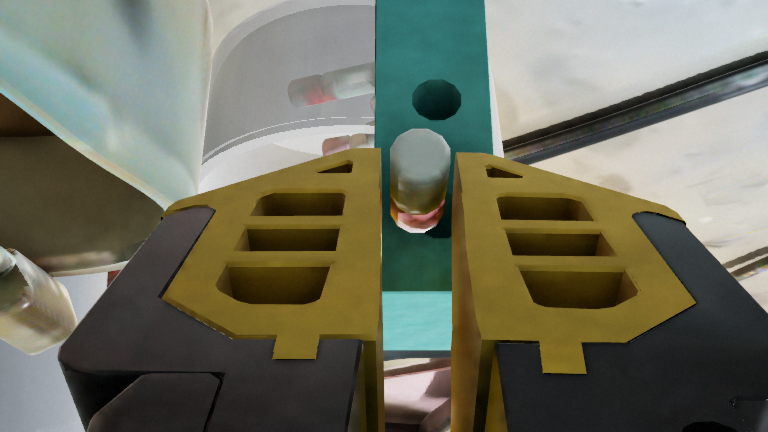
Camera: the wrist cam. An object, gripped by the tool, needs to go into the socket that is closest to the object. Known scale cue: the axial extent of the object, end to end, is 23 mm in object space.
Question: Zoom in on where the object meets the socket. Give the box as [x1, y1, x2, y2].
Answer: [250, 50, 520, 320]
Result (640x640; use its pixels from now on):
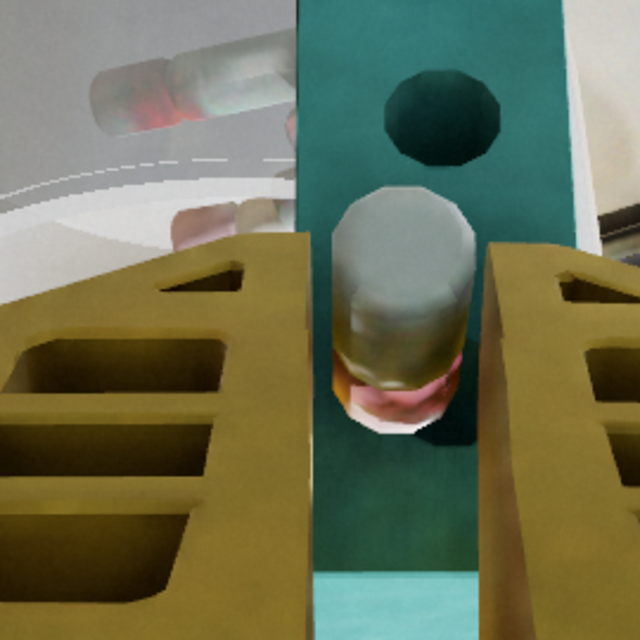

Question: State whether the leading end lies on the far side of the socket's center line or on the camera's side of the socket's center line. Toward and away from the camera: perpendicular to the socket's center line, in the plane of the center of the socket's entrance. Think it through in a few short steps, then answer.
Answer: Leading end at (394, 379), socket at (450, 391)
Gap along the axis ≈ 10.1 mm
Pushed straight in, it lands at (391, 443)
Its miss has a component of 57.5 px towards the camera
Scale that way ≈ 12.77 px/mm
Offset = 57.5 / 12.77 = 4.5 mm
Answer: Camera's side

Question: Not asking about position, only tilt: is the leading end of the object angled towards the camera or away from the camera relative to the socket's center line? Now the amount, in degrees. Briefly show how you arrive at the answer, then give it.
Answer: If it were straight, the object would be seen about 26° from end-on
It's seen about 20° from end-on
Its back end leans 26 - 20 = 6° towards the camera, so its leading end points away from the camera
Answer: 6° away
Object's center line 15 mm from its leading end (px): (400, 294)
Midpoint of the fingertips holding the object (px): (395, 330)
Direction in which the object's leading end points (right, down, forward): [0.01, 0.33, 0.94]
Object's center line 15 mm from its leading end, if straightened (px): (401, 268)
